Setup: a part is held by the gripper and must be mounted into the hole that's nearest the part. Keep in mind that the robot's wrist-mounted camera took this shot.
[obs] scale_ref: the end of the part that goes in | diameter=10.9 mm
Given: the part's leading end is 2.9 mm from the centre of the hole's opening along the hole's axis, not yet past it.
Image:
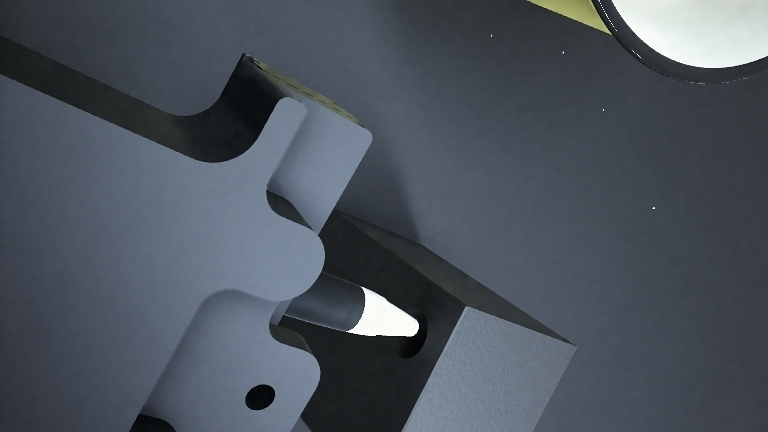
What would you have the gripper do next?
Move the part 2 mm toward the bottom of the picture and 4 mm to the far side. Then slide it straight in.
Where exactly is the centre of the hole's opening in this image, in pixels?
(409, 333)
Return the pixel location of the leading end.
(413, 328)
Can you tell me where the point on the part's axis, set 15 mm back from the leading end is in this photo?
(362, 311)
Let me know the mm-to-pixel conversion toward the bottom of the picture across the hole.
4.3
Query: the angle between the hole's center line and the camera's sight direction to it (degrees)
50
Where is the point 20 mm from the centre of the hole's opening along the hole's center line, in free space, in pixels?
(343, 312)
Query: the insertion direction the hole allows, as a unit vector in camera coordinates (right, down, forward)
[0.75, 0.32, 0.58]
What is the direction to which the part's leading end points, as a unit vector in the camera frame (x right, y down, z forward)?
[0.77, 0.32, 0.56]
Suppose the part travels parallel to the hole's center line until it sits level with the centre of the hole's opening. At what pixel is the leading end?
(422, 330)
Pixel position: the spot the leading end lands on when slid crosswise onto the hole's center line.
(400, 330)
